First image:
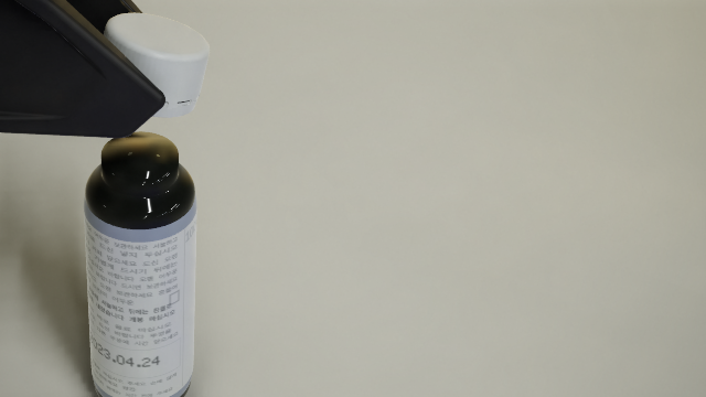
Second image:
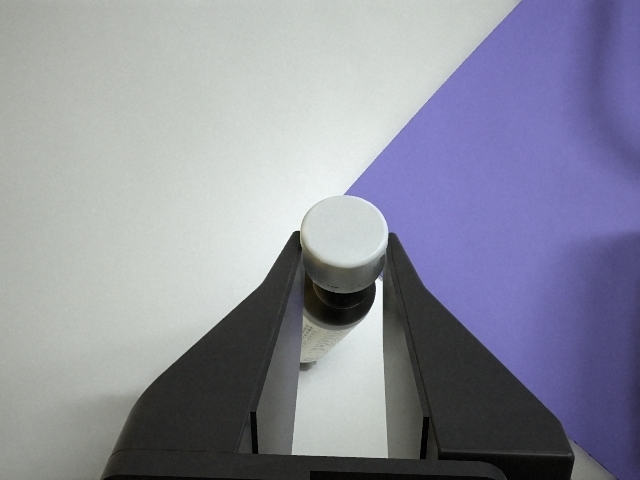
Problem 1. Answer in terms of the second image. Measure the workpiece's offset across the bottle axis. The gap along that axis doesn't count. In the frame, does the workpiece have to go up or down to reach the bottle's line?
It has to go down in the frame.
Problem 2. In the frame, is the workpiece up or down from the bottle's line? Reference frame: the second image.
It's up from the line in the frame.
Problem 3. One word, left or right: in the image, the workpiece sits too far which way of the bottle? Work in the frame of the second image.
left
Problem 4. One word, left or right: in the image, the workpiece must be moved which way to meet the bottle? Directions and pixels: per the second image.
right
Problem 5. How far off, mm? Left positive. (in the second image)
3.3 mm
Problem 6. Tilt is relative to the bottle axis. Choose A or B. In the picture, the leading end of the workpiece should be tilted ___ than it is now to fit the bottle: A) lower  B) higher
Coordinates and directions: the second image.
B
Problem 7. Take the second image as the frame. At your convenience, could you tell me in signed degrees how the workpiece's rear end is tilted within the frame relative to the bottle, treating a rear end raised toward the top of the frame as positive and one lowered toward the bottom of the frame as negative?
+12.0°
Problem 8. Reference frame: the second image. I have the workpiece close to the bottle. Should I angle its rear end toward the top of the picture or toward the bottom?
Bottom
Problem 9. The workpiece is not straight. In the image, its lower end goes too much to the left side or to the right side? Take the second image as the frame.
right
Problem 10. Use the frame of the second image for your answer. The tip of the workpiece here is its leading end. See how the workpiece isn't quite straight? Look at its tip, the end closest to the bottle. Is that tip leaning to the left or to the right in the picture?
Right
